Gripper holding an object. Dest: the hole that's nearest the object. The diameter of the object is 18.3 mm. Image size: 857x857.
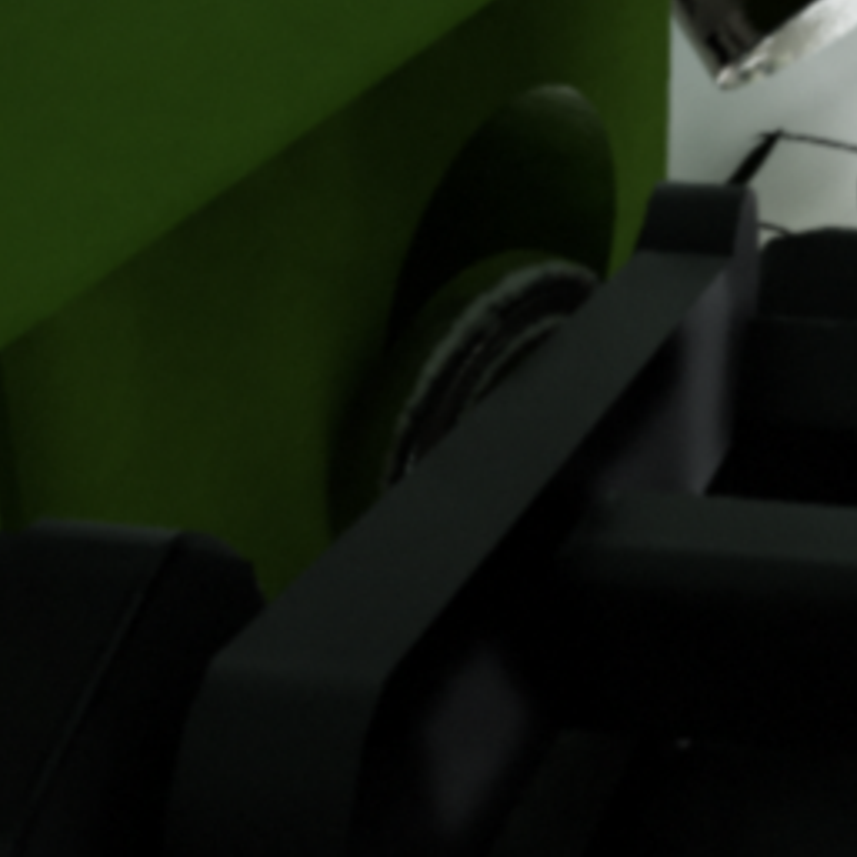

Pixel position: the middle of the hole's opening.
(505, 294)
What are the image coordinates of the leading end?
(461, 438)
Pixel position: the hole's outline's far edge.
(591, 330)
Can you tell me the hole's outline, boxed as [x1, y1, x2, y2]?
[381, 86, 616, 497]
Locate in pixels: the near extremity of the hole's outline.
(406, 252)
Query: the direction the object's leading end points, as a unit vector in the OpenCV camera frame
[-0.81, -0.32, 0.50]
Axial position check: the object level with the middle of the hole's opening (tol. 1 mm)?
yes
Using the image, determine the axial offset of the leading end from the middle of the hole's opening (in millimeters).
1.0 mm
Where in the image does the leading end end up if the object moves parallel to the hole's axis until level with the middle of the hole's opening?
(444, 431)
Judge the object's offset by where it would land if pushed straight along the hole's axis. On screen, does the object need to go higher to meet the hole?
Yes
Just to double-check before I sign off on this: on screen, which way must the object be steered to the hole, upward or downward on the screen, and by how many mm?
Upward, 6.8 mm
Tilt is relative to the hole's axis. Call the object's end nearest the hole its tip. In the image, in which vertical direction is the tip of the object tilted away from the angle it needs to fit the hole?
Up
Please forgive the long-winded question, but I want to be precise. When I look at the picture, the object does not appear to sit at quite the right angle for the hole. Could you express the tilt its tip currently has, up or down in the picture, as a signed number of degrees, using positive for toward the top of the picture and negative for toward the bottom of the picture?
+1.9°
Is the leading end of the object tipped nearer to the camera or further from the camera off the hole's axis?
further
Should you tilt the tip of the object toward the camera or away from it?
toward
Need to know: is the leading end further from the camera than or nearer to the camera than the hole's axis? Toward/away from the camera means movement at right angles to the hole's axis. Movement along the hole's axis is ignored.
nearer
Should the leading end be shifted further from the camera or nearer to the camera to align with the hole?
further
